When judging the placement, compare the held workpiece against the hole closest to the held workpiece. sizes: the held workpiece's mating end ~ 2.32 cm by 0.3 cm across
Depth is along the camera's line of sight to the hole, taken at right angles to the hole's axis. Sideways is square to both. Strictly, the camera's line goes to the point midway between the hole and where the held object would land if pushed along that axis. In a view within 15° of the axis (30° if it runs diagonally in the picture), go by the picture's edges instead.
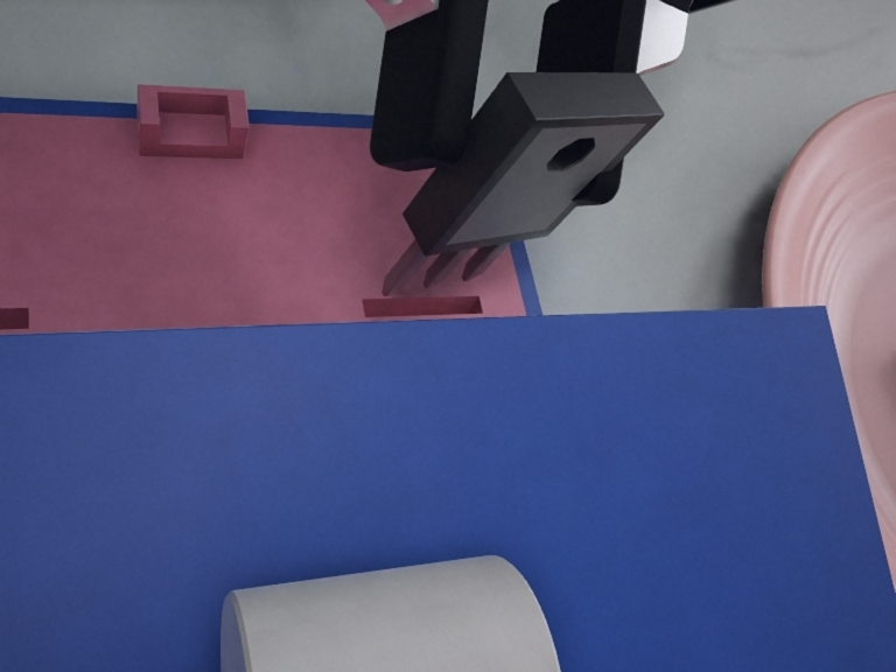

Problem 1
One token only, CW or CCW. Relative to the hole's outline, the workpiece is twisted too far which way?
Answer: CCW
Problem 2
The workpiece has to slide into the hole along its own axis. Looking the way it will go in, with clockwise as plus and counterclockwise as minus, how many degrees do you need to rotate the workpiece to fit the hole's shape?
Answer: +16.1°
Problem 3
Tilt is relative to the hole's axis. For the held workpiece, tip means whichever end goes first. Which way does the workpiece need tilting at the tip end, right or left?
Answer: Right
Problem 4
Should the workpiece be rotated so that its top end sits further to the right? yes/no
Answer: no
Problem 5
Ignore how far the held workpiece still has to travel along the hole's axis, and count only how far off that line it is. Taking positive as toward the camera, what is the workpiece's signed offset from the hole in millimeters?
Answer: -1 mm
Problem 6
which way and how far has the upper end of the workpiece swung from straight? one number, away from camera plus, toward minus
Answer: +11.0°
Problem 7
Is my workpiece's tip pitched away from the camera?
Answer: No.
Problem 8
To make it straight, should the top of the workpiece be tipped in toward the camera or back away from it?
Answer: It should be tipped 11.0 degrees in toward the camera.
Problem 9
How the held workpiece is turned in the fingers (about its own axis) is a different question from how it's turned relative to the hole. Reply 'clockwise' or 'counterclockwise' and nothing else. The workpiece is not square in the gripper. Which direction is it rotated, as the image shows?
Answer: counterclockwise
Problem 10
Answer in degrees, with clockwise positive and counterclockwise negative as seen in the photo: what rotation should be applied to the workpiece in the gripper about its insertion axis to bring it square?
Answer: +18.0°
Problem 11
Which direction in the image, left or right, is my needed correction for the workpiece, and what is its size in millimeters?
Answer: Right, 2 mm
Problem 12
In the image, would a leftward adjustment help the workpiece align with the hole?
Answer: No
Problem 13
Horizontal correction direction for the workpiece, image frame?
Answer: right
